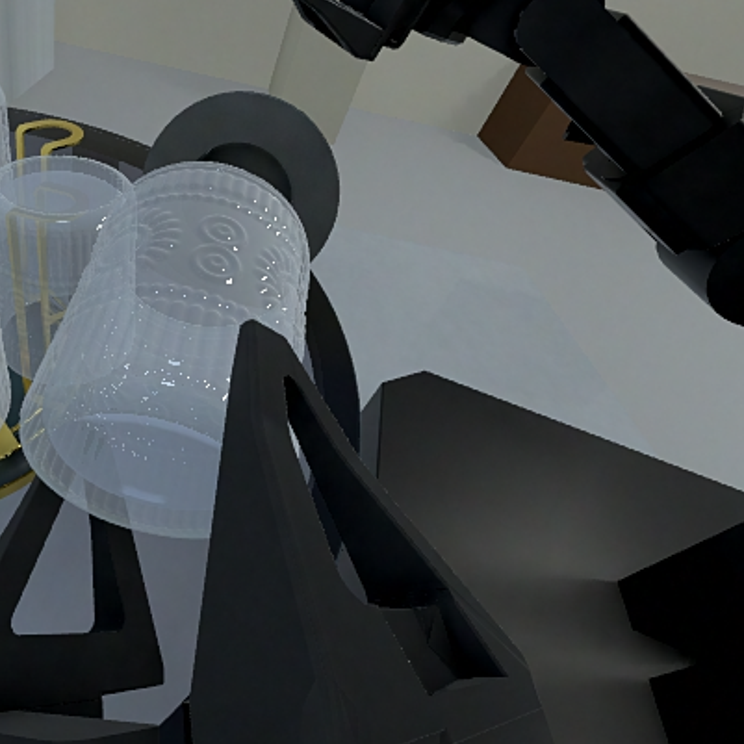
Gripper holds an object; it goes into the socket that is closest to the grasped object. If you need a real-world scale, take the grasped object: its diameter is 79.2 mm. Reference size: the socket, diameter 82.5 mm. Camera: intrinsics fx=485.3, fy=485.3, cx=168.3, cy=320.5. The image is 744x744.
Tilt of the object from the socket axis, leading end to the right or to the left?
Left
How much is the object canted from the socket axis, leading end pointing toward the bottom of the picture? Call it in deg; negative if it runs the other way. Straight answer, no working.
-19
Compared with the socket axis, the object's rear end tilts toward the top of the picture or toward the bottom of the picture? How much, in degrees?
19° down
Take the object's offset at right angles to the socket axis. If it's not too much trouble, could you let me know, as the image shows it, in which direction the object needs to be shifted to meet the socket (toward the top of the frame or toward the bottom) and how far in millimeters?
Toward the bottom of the frame, 12 mm
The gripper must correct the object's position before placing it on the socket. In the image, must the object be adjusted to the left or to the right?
To the left
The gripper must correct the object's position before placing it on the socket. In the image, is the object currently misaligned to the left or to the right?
To the right
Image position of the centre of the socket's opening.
x=235, y=200
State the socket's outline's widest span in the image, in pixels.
112
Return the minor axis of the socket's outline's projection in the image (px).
109
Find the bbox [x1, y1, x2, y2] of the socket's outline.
[181, 142, 291, 254]
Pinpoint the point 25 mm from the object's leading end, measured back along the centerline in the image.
x=193, y=297
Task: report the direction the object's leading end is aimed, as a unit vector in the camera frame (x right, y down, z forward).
[0.19, -0.68, 0.71]
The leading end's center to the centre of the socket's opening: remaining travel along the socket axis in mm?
Can't tell exactly when looking along the axis: roughly 179 to 218 mm. A look from the side would settle it.
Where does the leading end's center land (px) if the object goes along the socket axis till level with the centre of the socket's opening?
x=250, y=185
